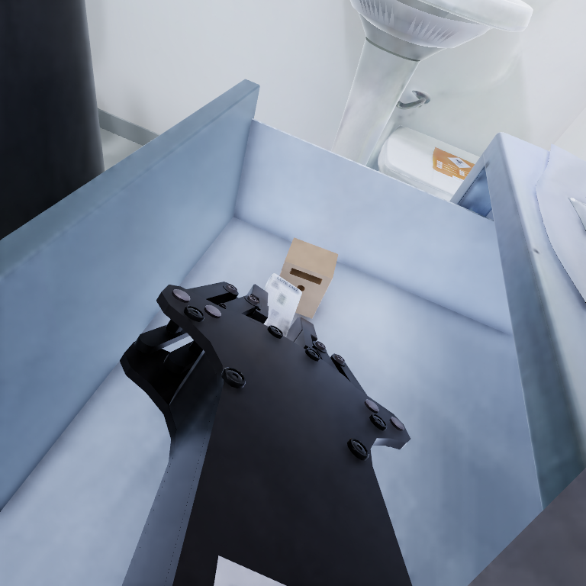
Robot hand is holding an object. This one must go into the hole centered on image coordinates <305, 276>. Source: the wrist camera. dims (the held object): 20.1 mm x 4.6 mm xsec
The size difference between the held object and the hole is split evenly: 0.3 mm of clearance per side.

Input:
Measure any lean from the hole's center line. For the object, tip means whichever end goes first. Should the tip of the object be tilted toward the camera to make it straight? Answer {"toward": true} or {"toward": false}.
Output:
{"toward": true}
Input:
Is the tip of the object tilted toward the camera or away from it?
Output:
away
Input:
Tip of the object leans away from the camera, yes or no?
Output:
Yes
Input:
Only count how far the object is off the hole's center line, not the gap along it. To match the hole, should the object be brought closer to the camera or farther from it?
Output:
Farther
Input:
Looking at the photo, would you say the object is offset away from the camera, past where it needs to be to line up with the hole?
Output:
No
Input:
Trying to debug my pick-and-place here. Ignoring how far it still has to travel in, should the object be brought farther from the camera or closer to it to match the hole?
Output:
Farther
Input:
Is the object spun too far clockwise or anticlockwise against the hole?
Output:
clockwise
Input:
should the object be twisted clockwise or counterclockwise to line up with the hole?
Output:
counterclockwise
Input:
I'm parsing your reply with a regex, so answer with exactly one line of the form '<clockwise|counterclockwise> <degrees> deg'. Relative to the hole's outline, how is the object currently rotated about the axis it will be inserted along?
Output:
clockwise 15 deg
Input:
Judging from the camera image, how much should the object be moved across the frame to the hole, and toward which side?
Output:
9.5 mm toward the right
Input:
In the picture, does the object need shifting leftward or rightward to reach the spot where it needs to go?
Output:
It needs shifting rightward.
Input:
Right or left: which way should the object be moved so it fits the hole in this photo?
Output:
right
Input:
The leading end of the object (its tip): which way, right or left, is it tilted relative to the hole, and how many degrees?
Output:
Right, 2°
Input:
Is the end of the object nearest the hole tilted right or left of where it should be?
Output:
right
